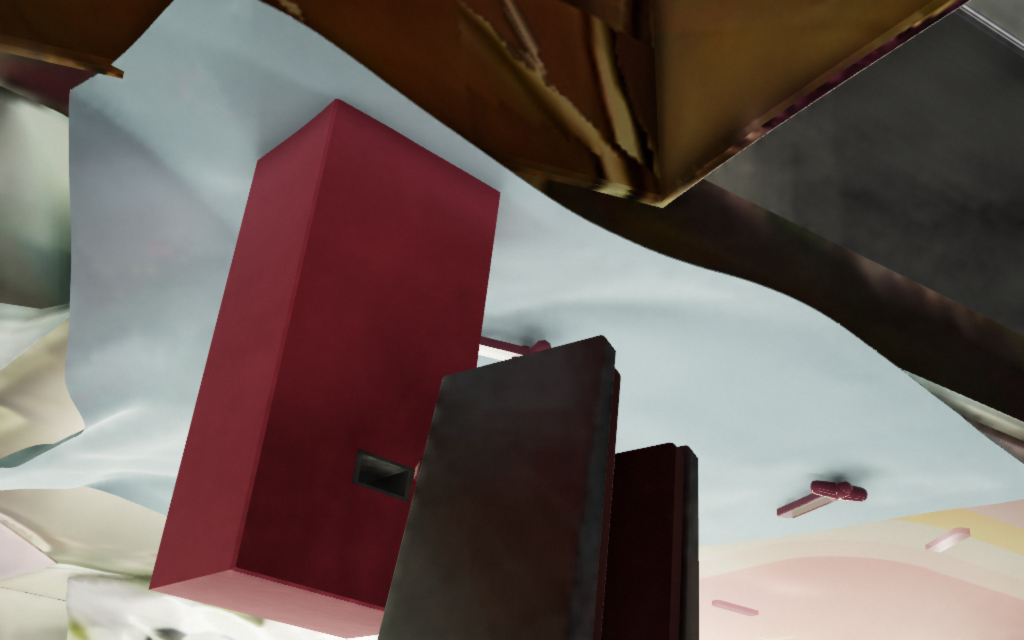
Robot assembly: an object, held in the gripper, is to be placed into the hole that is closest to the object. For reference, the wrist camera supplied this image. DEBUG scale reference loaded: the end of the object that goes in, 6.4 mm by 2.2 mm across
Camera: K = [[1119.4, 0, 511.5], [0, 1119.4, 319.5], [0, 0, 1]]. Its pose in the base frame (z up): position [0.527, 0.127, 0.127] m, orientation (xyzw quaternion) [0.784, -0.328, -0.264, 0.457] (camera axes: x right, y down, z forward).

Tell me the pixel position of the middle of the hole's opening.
(383, 475)
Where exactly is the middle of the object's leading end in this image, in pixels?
(420, 479)
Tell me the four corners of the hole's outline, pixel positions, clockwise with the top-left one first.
(362, 453), (408, 470), (404, 497), (357, 481)
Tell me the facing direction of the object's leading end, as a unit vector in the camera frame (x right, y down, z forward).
[-0.86, 0.28, 0.42]
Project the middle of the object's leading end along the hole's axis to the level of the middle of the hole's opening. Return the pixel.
(387, 489)
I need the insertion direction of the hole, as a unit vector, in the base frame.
[-1.00, 0.00, 0.00]
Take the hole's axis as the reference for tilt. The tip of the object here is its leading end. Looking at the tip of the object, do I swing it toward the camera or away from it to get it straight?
Away
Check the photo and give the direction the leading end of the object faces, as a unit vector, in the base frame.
[-0.93, 0.32, 0.16]
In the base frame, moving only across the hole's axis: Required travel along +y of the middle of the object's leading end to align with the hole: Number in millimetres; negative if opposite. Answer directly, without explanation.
1.0
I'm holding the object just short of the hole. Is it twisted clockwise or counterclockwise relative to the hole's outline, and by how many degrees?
Clockwise, 11 degrees.
